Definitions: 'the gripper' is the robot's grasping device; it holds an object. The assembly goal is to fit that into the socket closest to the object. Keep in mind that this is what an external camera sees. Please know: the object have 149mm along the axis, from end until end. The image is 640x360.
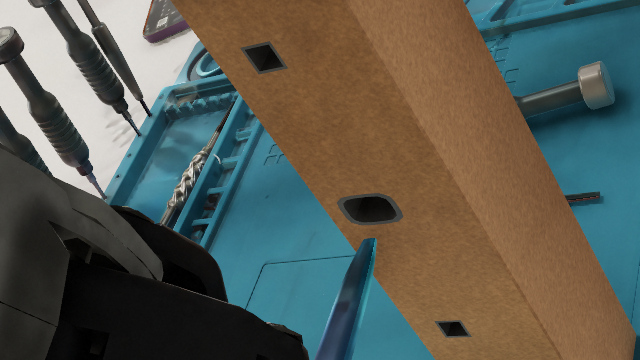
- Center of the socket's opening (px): x=369, y=209
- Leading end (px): x=370, y=239
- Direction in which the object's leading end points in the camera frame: [0.28, -0.76, 0.58]
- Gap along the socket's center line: 7.3 mm
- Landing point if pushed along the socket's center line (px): x=378, y=216
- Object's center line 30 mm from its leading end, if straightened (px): x=334, y=346
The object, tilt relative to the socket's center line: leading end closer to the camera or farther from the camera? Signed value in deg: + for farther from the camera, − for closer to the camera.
-1
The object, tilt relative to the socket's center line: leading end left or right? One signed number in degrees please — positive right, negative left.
-1
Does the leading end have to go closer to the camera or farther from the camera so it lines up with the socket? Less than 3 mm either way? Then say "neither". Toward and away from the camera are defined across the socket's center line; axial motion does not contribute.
neither
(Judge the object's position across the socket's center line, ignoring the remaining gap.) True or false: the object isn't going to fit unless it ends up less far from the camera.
True
